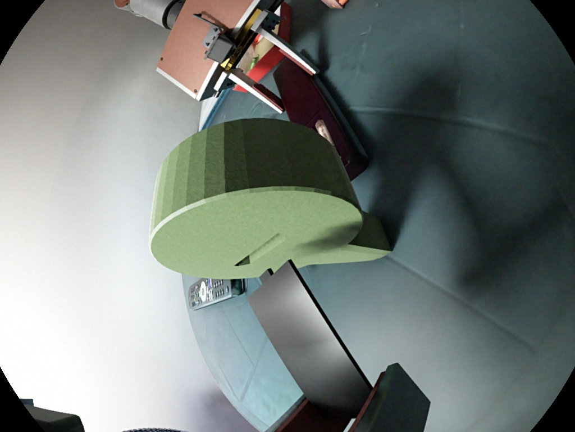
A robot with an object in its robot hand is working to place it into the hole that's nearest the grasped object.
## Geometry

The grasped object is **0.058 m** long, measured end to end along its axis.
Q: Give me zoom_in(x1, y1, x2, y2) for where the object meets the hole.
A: zoom_in(130, 140, 410, 420)
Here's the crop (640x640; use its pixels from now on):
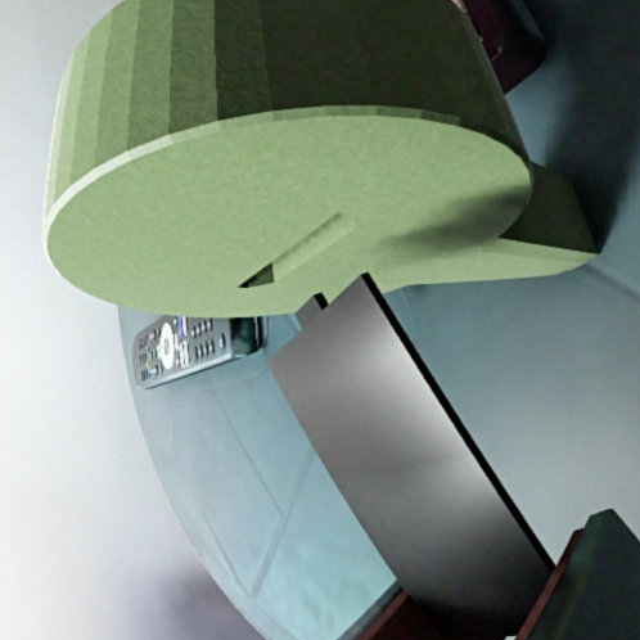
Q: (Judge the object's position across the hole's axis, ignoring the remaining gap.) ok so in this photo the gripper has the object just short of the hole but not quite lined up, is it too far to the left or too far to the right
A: too far to the right
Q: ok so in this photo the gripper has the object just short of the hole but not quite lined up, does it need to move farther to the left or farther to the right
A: farther to the left
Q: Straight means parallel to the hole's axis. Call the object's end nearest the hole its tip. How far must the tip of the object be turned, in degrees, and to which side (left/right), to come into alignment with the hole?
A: 19 degrees, right
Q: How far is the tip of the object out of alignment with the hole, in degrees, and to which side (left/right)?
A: 19 degrees, left
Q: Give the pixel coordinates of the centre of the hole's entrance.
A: (295, 257)
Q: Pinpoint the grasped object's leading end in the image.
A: (307, 303)
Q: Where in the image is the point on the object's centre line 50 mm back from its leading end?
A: (487, 591)
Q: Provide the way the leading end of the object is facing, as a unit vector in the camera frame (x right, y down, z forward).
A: [-0.50, -0.77, 0.39]
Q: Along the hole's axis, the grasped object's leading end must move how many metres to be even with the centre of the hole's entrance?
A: 0.007 m
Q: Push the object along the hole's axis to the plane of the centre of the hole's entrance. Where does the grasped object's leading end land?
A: (300, 256)
